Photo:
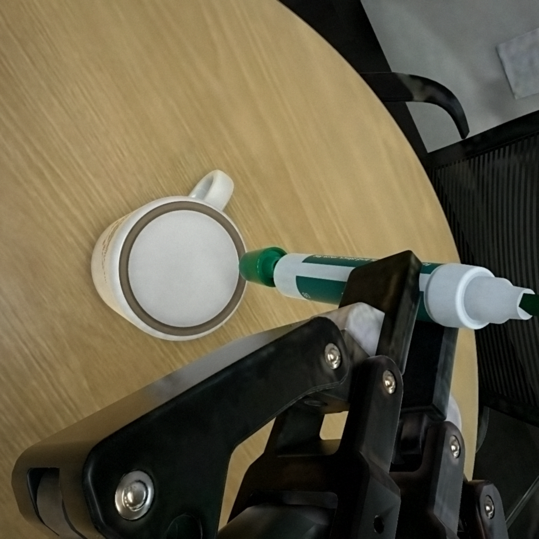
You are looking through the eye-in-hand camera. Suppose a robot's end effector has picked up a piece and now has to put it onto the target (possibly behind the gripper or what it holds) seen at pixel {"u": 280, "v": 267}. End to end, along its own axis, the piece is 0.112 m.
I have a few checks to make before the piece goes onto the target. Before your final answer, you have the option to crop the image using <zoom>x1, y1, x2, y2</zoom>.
<zoom>220, 200, 360, 340</zoom>
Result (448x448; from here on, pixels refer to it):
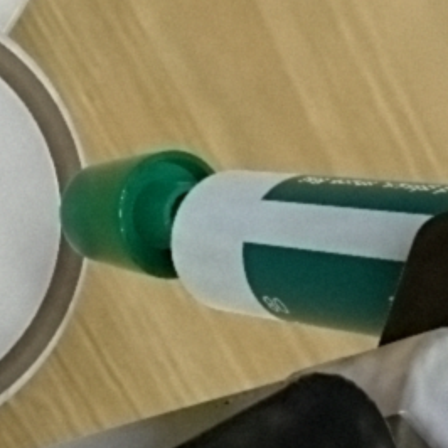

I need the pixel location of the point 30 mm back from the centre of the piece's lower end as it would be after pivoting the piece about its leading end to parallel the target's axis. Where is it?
(369, 249)

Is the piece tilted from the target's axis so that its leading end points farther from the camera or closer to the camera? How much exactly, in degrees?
farther, 1 degree

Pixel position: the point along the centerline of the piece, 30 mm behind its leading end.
(365, 257)

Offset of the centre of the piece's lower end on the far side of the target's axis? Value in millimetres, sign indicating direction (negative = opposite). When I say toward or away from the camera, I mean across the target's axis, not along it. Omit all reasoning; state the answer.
-7

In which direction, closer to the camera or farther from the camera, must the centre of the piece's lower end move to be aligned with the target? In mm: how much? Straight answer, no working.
farther, 7 mm

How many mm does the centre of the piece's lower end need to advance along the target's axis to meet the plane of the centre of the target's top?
21 mm

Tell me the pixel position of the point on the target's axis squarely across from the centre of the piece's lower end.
(274, 218)

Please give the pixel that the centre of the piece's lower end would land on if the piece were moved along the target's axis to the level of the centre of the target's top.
(151, 235)

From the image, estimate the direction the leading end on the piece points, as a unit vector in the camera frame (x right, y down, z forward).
[-0.47, -0.05, 0.88]

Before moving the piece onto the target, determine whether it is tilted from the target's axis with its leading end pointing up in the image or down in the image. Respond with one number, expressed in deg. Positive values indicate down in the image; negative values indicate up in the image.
-2

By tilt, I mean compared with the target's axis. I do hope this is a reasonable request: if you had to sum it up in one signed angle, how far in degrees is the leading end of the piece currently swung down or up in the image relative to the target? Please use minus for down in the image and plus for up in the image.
+2°

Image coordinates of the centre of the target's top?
(192, 215)

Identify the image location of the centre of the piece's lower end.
(230, 240)
